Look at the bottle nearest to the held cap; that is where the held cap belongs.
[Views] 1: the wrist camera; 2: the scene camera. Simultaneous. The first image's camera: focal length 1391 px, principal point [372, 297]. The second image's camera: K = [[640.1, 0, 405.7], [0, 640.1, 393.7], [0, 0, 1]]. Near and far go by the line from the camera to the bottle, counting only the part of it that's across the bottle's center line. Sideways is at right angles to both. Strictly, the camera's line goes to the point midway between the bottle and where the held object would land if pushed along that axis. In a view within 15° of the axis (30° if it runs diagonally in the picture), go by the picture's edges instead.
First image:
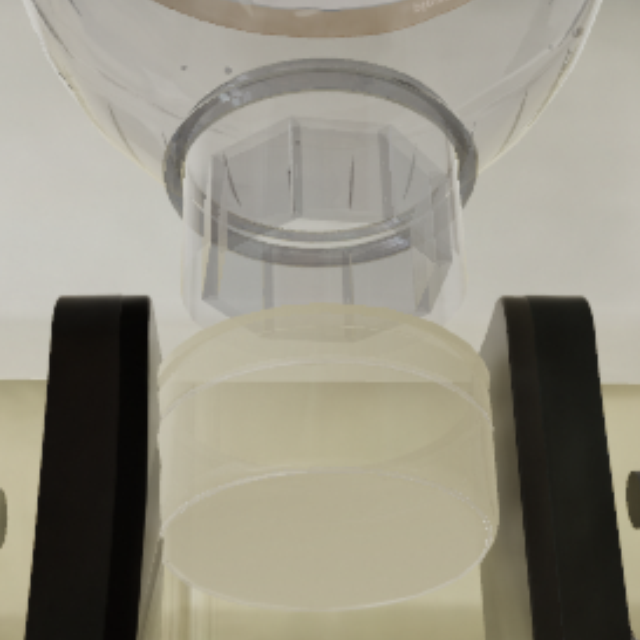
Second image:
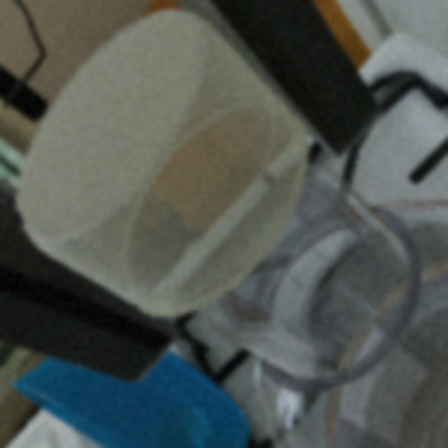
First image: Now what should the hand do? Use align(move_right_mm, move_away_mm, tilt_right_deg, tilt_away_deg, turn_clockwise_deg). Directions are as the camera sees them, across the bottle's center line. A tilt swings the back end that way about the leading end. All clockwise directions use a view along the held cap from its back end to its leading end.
align(0.5, 0.7, 0, 3, 0)
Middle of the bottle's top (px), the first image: [324, 280]
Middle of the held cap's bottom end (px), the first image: [322, 398]
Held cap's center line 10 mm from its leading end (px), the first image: [324, 509]
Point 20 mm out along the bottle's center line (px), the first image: [331, 494]
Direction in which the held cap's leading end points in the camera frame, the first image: [-0.04, -0.82, 0.57]
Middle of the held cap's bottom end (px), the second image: [207, 203]
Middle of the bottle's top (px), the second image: [280, 255]
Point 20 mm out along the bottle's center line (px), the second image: [154, 155]
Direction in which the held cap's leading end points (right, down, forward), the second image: [0.48, 0.34, 0.81]
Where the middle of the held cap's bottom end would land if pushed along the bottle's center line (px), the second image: [274, 256]
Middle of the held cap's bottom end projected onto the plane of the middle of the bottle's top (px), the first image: [318, 276]
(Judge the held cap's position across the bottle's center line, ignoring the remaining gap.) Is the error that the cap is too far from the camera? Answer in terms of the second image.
Yes
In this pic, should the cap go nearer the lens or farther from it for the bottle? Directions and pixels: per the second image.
Nearer
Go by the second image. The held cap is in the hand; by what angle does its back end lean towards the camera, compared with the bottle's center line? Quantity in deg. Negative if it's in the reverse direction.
-2.6
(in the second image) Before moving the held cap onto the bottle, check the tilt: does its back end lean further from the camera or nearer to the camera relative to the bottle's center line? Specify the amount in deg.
Further, 2.6°
